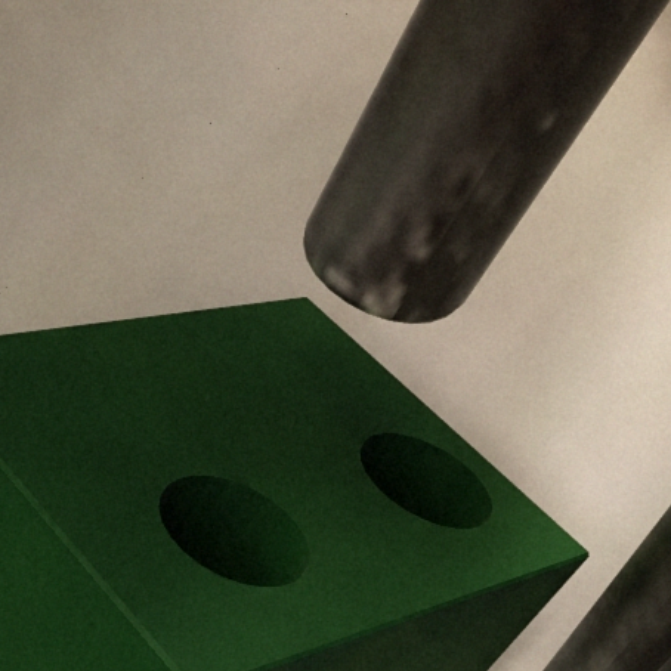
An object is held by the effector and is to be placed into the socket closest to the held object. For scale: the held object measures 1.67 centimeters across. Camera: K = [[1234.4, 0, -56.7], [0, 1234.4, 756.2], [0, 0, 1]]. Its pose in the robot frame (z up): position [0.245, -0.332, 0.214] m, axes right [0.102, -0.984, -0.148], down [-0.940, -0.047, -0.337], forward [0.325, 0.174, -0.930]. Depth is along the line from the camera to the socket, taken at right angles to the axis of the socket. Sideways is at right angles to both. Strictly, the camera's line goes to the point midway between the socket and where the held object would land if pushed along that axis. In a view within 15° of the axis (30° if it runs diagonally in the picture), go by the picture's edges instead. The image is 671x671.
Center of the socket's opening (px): (234, 529)
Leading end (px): (382, 266)
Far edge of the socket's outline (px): (257, 491)
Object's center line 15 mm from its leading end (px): (467, 121)
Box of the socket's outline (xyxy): [158, 475, 309, 587]
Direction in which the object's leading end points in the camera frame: [-0.18, 0.49, 0.85]
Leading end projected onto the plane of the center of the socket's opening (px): (230, 526)
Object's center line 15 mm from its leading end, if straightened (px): (473, 110)
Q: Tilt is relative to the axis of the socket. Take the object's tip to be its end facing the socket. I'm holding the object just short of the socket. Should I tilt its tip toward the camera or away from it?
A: Toward the camera.
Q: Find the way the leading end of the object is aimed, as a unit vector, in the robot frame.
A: [-0.20, 0.31, -0.93]
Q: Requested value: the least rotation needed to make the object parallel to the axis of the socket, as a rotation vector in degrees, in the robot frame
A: [4, 9, 2]
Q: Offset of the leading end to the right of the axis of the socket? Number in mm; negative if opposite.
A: -1
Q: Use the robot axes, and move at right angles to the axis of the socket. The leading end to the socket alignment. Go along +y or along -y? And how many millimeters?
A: 1 mm -y
